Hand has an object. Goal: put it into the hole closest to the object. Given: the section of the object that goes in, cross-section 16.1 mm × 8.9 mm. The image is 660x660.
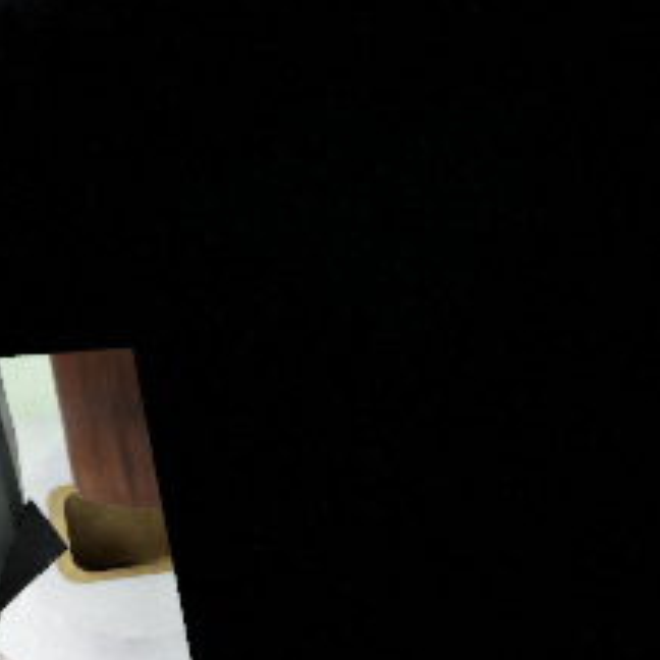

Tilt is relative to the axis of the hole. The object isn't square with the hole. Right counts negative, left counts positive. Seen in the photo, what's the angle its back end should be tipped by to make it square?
-6°
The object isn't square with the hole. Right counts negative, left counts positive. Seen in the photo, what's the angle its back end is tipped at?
6°
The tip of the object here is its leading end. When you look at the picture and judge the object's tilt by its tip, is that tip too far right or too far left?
The tip is too far right.
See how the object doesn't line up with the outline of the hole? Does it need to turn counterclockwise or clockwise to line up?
counterclockwise
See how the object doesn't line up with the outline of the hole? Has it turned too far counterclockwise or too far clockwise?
clockwise
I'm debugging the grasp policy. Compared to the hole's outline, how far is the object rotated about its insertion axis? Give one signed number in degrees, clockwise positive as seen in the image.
19°
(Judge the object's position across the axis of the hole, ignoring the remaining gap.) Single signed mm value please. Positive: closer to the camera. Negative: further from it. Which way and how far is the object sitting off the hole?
-3
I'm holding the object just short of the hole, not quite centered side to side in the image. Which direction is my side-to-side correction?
Rightward.
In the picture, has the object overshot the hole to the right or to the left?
It has overshot to the left.
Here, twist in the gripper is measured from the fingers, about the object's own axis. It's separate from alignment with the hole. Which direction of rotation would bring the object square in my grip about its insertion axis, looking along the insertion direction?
Counterclockwise
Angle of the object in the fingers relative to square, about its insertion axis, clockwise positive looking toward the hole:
+14°
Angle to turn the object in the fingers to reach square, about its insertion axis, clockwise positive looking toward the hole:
-14°
